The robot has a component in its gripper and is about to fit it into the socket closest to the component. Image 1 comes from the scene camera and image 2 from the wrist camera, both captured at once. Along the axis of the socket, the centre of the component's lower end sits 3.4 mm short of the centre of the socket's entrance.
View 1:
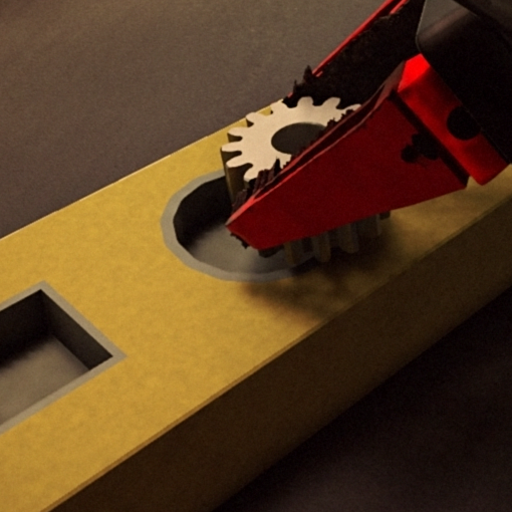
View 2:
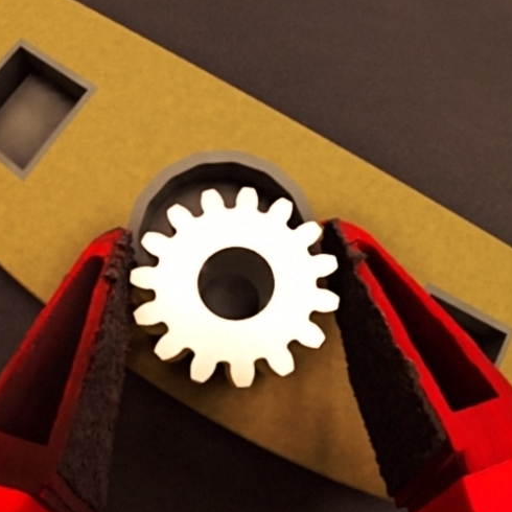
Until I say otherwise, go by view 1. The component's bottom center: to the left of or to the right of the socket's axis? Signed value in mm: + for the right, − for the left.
16
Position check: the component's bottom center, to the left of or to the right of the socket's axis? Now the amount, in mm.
Right, 16 mm
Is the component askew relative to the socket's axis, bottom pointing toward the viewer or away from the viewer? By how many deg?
Toward, 2°
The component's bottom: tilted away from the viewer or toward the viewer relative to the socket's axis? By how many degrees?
Toward, 2°
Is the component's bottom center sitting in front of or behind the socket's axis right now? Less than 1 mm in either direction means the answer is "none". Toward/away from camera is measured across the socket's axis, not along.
In front
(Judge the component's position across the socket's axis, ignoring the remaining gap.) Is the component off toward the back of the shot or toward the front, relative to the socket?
Toward the front
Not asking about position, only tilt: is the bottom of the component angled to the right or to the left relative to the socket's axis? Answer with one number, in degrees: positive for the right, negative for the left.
8
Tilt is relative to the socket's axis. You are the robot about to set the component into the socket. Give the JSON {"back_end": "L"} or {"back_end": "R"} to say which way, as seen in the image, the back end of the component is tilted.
{"back_end": "L"}
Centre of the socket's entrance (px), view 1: (254, 219)
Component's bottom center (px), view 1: (313, 215)
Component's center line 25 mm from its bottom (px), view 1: (300, 138)
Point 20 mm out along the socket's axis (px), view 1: (253, 160)
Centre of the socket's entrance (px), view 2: (222, 241)
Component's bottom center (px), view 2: (229, 302)
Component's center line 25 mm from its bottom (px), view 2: (236, 282)
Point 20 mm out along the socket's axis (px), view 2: (226, 228)
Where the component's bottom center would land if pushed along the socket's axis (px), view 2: (228, 302)
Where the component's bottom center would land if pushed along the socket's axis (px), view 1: (312, 225)
